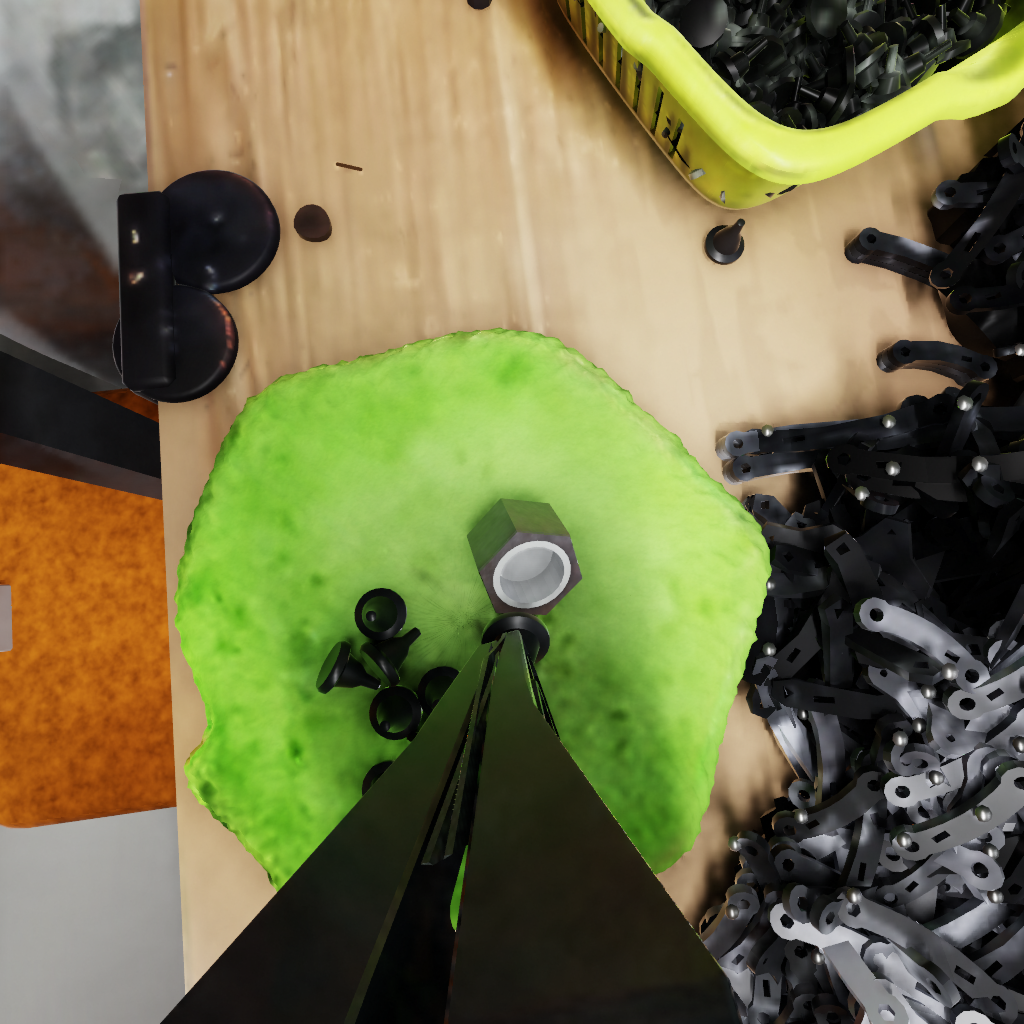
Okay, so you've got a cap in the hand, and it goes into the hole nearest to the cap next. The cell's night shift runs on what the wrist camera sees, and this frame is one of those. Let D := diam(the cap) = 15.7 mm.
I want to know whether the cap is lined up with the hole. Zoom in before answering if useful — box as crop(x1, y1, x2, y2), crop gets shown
crop(380, 450, 620, 690)
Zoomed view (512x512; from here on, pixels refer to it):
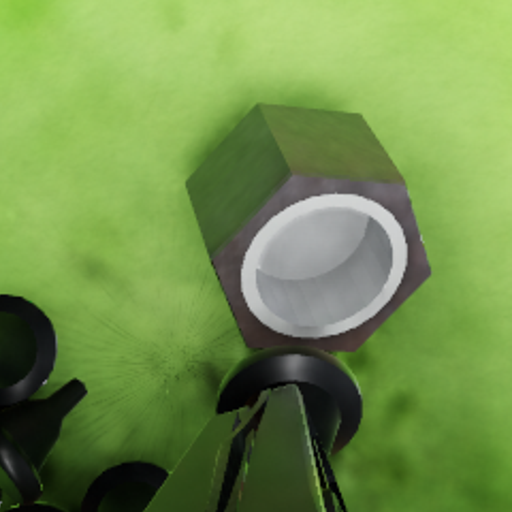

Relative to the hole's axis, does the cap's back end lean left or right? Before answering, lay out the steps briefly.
Leading end at (288,396)
10 mm back along its center line: (293,461)
If it were straight, that would be at (311,460)
The difference has a component of 17.3 px left
At about 9.84 px/mm, that's 17.3 / 9.84 = 1.8 mm
Its back end leans asin(1.8 / 10) = 10° that way, so its leading end points right
Answer: left

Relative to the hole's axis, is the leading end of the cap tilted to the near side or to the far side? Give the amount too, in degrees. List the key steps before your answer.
Leading end at (288,396)
10 mm back along its center line: (293,461)
If it were straight, that would be at (311,460)
The difference has a component of 4.4 px to the near side
At about 7.11 px/mm, that's 4.4 / 7.11 = 0.6 mm
Its back end leans asin(0.6 / 10) = 3° that way, so its leading end points to the far side
Answer: far side, 3°

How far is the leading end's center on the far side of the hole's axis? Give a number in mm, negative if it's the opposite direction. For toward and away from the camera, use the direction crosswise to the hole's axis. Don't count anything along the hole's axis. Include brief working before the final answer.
Leading end at (288,396), hole at (325,268)
Gap along the axis ≈ 17.2 mm
Pushed straight in, it lands at (255,304)
Its miss has a component of 6.3 px to the far side
Scale that way ≈ 6.53 px/mm
Offset = 6.3 / 6.53 = 1.0 mm
Answer: +1.0
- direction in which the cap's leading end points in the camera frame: [-0.05, -0.47, 0.88]
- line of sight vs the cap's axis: 41°
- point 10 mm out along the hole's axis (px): (348,316)
